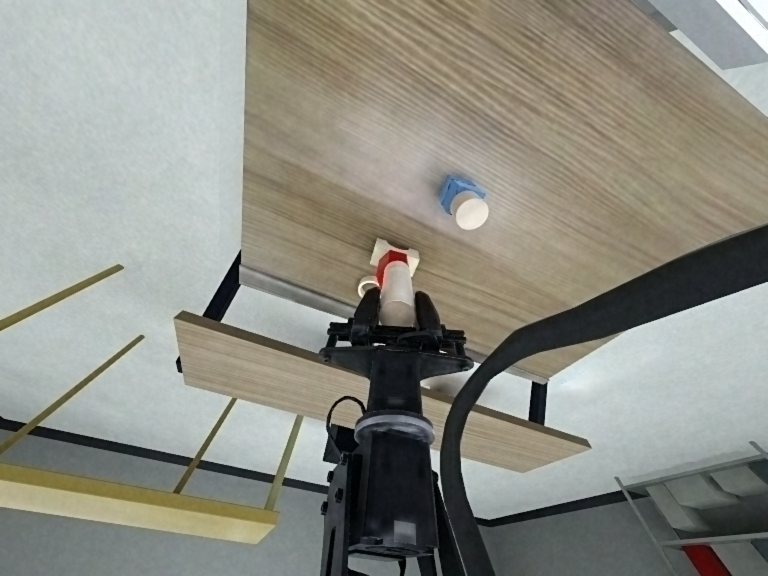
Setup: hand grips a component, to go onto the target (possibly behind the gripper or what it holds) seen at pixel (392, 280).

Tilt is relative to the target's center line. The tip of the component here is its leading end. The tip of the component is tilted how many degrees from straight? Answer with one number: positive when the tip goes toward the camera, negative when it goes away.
-9°
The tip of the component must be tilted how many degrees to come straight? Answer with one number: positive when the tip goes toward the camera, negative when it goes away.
+9°
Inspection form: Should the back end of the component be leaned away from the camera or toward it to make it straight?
The back end should be leaned 9° away from the camera.
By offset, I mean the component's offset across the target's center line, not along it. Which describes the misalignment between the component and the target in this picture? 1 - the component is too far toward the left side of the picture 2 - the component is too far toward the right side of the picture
2
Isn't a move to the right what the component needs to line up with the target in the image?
No
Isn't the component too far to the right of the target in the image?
Yes
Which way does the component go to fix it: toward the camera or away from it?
Away from the camera, 13.8 mm.
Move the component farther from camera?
Yes
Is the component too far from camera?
No
